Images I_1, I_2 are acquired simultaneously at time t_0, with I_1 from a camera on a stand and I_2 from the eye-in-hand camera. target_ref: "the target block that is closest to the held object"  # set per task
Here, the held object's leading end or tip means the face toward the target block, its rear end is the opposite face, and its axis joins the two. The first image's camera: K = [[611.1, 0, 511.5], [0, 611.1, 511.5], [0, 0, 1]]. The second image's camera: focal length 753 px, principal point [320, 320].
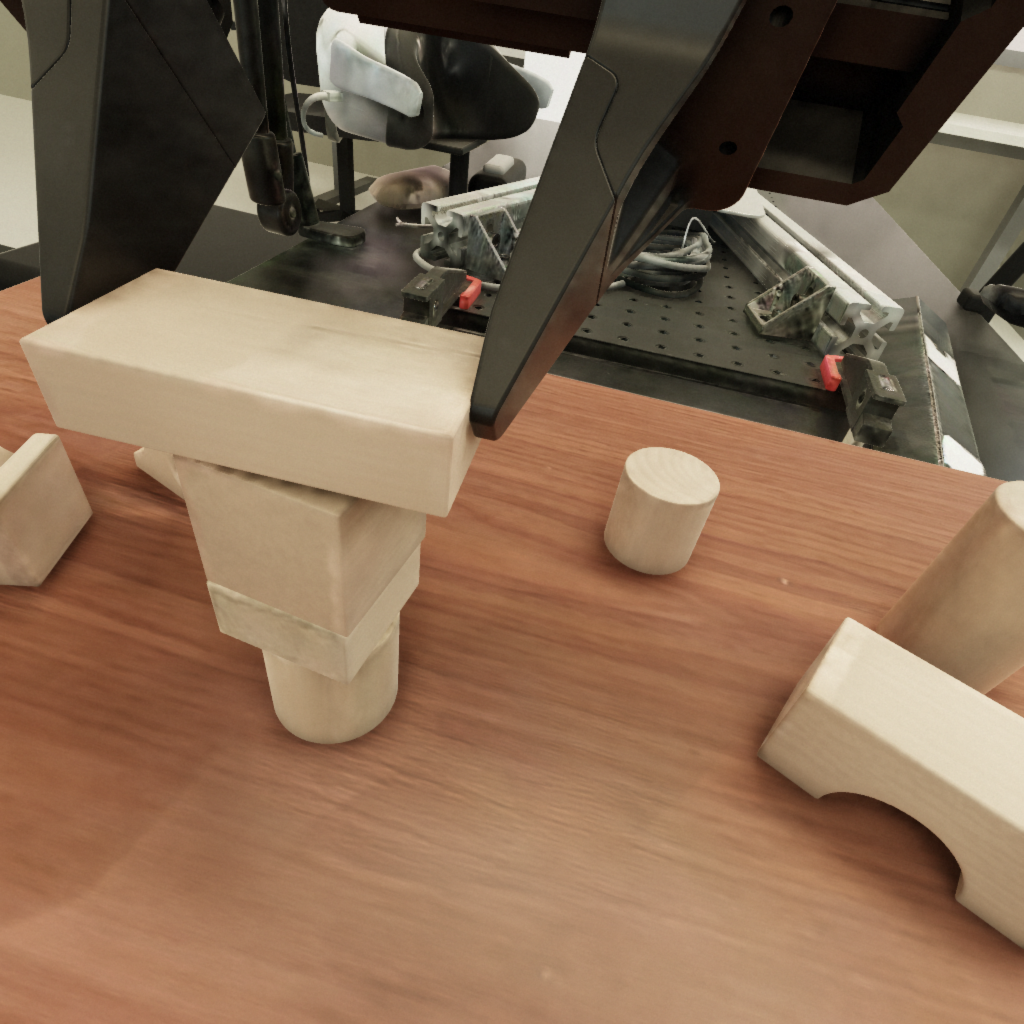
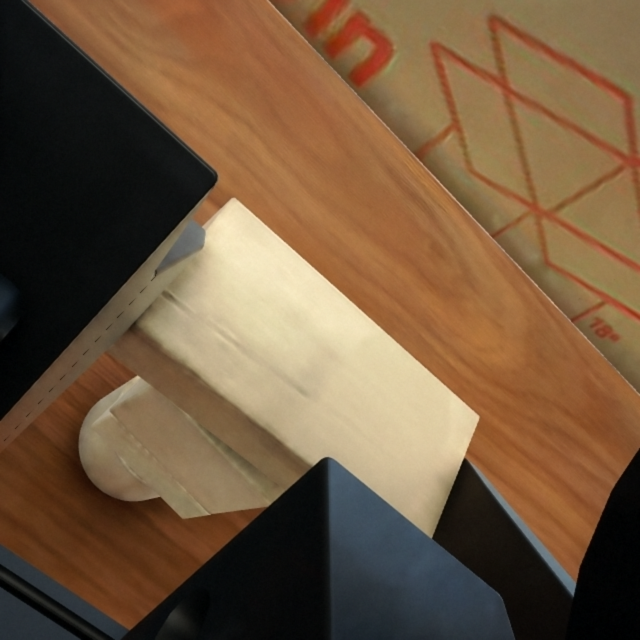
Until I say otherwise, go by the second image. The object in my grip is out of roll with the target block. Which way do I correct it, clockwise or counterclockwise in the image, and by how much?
Clockwise, by 8°.
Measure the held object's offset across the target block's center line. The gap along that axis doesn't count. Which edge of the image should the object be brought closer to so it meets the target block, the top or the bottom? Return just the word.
top
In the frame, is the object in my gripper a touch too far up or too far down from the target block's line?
down
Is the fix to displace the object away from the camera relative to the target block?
No
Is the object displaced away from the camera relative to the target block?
Yes
